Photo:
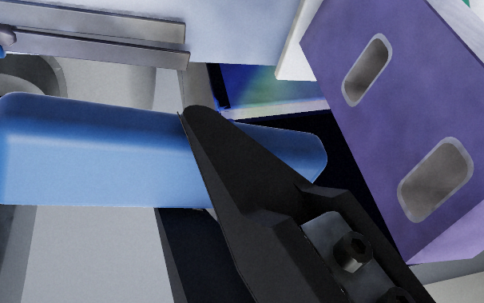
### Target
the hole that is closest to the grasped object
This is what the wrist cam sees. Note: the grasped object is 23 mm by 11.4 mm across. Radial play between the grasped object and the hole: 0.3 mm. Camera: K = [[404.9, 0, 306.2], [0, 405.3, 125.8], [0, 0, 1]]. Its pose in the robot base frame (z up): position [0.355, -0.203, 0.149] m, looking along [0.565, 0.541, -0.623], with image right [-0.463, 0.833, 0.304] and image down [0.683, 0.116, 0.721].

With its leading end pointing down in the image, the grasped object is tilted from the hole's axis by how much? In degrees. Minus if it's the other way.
0.7
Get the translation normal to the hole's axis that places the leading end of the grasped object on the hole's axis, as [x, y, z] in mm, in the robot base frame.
[-11.3, 0.0, 9.4]
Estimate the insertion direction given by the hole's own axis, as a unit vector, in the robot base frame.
[0.00, 1.00, 0.00]
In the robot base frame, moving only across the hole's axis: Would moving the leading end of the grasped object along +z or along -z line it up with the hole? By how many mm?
9.4 mm +z
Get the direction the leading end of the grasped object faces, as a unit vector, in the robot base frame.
[0.01, 1.00, 0.01]
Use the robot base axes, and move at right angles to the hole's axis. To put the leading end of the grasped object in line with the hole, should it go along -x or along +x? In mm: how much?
11.3 mm -x
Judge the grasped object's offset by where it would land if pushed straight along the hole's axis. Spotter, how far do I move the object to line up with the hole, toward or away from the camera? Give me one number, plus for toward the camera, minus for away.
+14.7 mm
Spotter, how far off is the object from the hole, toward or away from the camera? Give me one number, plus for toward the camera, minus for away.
-14.7 mm
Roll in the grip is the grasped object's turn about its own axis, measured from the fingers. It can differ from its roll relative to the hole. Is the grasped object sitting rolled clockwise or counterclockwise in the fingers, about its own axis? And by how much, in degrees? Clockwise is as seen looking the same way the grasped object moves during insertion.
0.5 deg counterclockwise
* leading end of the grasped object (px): (308, 172)
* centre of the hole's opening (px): (431, 180)
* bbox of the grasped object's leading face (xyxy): [288, 137, 331, 206]
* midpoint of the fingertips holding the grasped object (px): (174, 146)
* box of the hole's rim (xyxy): [401, 143, 466, 216]
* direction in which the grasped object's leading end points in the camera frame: [0.83, 0.13, 0.54]
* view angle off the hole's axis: 39.5 deg
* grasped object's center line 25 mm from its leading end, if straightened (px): (219, 167)
